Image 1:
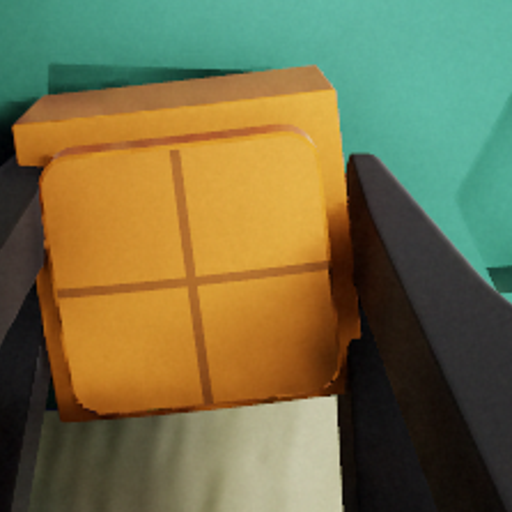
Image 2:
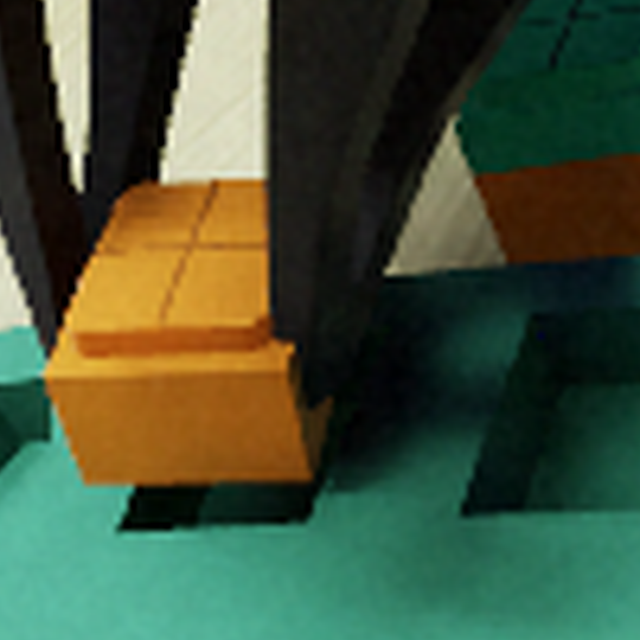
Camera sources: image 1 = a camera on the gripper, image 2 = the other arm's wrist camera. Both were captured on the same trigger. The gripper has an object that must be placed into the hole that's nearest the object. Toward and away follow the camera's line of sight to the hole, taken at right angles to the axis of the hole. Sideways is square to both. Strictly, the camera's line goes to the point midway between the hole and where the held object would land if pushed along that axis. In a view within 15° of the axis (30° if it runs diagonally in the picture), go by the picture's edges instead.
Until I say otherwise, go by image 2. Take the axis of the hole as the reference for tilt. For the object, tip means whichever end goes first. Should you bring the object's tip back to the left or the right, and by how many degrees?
The right, 13.2°

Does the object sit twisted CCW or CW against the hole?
It sits twisted 9.9° CCW.

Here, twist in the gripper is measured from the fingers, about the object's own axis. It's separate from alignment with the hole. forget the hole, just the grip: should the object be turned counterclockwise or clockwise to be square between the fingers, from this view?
clockwise
